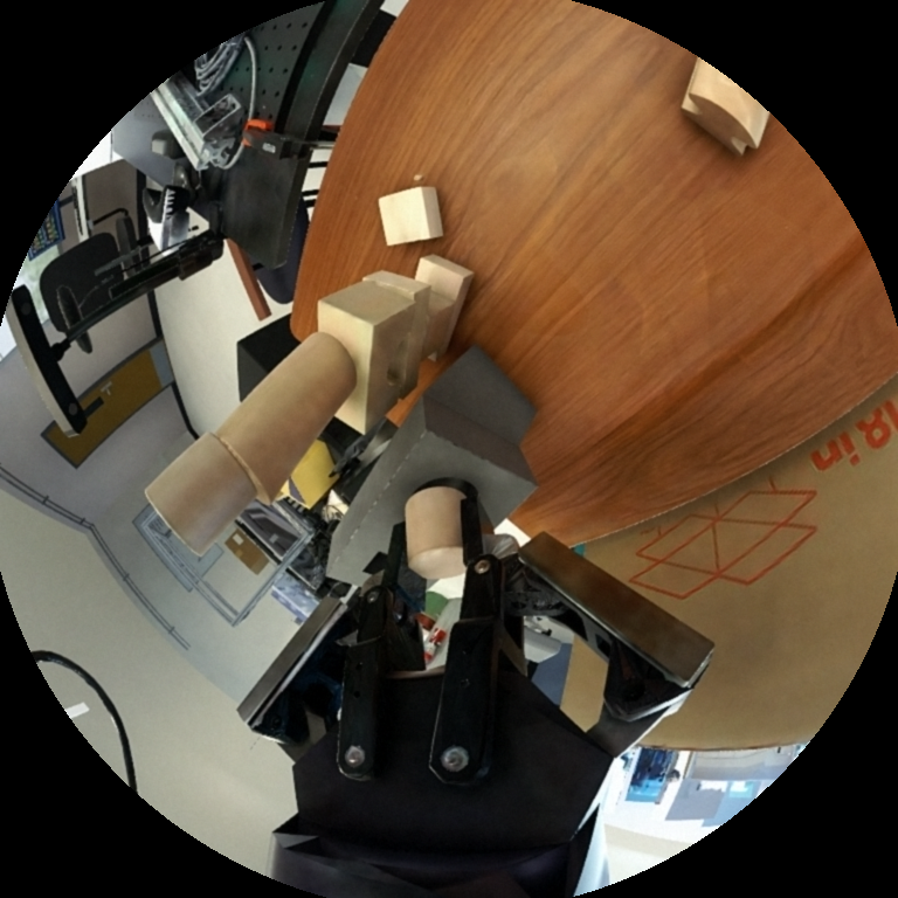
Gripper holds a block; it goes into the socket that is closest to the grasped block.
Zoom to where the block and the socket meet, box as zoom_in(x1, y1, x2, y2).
zoom_in(370, 410, 540, 580)
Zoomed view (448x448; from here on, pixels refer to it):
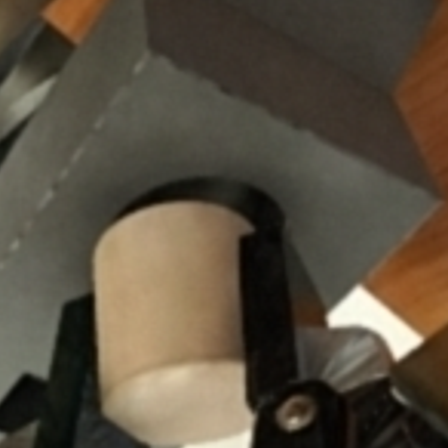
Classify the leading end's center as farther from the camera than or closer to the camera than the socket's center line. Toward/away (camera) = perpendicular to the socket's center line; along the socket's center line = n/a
Closer
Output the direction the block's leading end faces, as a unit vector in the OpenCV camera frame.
[-0.13, -0.68, 0.72]
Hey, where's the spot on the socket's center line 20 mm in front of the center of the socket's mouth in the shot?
[211, 336]
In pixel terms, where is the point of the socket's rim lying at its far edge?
[205, 310]
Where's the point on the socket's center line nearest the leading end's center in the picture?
[199, 260]
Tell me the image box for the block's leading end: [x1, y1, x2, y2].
[94, 199, 258, 300]
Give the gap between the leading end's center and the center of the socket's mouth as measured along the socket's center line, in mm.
3 mm
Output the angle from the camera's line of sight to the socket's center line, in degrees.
45.2 degrees
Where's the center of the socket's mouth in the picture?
[198, 249]
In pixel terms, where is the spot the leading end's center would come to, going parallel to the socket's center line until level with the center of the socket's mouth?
[175, 242]
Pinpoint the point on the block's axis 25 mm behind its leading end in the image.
[193, 381]
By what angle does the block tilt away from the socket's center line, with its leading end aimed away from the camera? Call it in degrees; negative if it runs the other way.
-8.0
